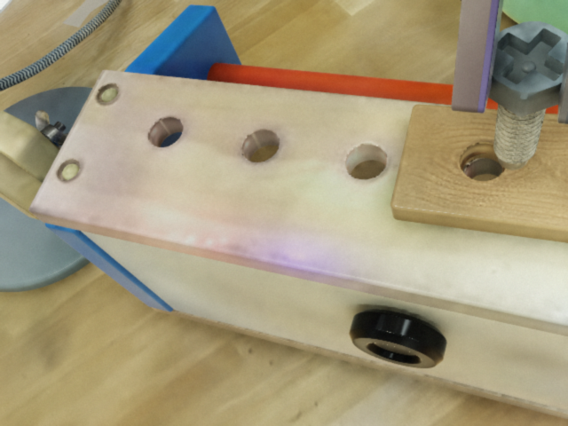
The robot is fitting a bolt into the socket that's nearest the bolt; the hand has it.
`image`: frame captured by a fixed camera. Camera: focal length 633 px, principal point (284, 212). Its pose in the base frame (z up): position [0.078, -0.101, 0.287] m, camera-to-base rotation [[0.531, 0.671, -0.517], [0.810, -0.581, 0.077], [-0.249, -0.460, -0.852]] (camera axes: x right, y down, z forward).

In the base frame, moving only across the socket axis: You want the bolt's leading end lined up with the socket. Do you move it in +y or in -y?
-y
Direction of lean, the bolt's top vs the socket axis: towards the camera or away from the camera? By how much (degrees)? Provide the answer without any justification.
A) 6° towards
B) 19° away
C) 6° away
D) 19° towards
A
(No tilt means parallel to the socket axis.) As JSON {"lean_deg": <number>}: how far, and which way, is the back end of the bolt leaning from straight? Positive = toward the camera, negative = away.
{"lean_deg": 6}
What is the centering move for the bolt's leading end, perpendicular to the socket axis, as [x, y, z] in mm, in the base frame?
[-8.5, -3.3, 0.0]
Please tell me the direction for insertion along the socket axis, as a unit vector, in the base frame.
[0.00, 0.00, -1.00]
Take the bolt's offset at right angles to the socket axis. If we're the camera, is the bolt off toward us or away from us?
toward us
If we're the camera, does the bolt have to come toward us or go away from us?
away from us
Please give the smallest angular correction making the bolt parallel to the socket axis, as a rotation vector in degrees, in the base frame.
[-4, -5, 0]
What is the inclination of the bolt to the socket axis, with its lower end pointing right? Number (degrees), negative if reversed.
-1
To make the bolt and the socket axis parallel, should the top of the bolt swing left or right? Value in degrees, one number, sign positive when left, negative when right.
1
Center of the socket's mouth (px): (483, 161)
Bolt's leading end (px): (512, 158)
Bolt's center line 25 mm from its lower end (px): (520, 115)
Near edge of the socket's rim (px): (481, 180)
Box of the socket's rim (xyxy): [460, 142, 506, 180]
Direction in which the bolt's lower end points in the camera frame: [0.25, 0.36, 0.90]
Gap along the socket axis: 8 mm
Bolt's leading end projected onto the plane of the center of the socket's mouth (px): (511, 172)
